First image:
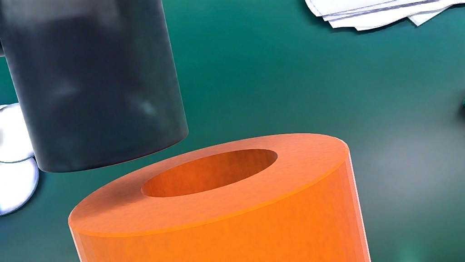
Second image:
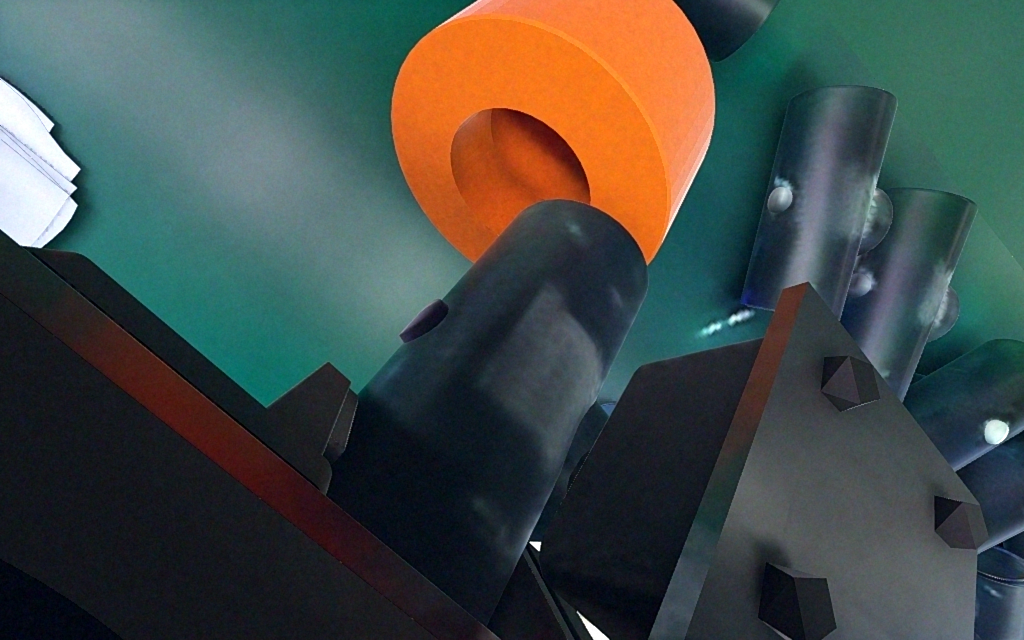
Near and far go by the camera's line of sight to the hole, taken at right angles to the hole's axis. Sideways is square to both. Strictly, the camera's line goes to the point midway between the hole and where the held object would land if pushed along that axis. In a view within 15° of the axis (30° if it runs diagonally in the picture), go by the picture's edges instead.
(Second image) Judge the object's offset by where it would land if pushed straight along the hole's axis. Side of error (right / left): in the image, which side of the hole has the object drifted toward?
Right
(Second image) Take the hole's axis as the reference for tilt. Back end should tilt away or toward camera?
away
